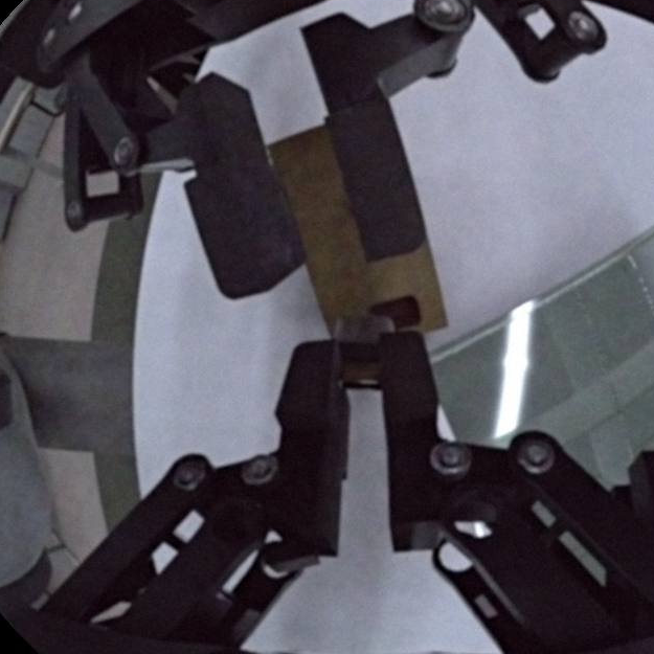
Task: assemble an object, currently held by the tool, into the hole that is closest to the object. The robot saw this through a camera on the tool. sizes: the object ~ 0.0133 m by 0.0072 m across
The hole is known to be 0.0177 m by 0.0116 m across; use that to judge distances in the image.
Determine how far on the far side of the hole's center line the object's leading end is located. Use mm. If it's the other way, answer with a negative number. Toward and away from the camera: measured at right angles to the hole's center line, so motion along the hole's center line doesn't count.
-8.3

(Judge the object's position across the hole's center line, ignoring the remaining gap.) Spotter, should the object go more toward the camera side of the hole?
No

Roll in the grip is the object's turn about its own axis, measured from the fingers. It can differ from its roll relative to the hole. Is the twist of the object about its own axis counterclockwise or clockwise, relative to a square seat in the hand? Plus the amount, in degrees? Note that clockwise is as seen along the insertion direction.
Clockwise, 10°

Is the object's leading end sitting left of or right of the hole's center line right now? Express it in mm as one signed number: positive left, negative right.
+9.0

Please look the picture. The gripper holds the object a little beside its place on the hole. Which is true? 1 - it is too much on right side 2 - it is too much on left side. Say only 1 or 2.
2

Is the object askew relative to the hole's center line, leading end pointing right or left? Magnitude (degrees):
0°

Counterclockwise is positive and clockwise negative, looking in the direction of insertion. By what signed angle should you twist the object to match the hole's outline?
+19°

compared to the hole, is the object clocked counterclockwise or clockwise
clockwise

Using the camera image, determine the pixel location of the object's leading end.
[365, 329]

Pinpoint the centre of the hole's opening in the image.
[395, 315]

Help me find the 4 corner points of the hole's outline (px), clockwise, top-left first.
[366, 306], [415, 293], [423, 323], [375, 336]

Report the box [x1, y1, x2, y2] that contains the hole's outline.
[366, 293, 423, 336]

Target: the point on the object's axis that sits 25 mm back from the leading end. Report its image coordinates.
[361, 383]

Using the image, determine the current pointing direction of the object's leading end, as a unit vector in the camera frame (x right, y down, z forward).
[0.07, -0.35, 0.94]

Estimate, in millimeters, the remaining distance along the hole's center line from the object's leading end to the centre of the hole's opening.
33.2 mm

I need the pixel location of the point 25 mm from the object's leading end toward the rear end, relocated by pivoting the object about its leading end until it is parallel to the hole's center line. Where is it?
[360, 381]

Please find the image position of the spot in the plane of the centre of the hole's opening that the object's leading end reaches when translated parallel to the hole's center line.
[368, 294]
